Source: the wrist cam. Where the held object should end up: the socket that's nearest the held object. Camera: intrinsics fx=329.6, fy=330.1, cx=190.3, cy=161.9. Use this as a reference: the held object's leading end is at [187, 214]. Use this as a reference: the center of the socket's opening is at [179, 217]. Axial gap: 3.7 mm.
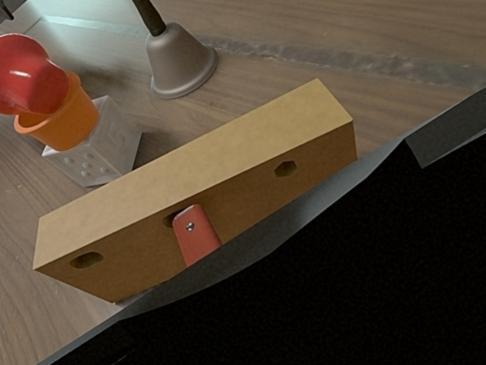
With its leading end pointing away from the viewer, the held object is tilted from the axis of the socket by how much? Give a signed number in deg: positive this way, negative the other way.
+14

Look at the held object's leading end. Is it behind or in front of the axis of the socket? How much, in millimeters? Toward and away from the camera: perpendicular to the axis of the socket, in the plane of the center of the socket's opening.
7 mm in front

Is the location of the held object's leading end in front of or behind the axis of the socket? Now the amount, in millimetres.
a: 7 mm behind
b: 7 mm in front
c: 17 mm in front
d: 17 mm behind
b

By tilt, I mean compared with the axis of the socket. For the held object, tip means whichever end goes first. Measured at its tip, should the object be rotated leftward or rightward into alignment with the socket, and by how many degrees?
Rightward, 6°

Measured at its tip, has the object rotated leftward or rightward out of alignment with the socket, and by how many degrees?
Leftward, 6°

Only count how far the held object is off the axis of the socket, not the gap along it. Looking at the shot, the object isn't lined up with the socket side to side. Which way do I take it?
Left

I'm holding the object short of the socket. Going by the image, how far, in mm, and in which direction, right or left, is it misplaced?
4 mm, right
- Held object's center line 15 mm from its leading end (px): [197, 235]
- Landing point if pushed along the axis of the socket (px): [186, 207]
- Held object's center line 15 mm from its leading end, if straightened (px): [194, 241]
